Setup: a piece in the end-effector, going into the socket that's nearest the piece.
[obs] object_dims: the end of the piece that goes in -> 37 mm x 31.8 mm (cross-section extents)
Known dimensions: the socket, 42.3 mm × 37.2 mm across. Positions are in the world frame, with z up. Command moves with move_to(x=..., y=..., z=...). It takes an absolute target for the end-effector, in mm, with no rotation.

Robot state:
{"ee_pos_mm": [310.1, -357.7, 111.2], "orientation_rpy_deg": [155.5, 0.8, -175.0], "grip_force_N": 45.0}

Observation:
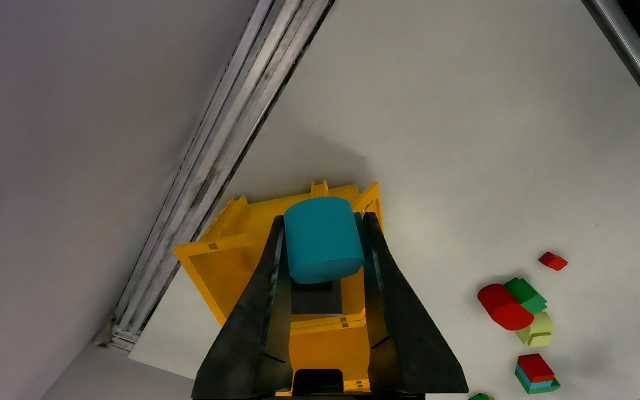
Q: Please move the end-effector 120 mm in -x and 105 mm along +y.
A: move_to(x=190.1, y=-252.7, z=111.2)
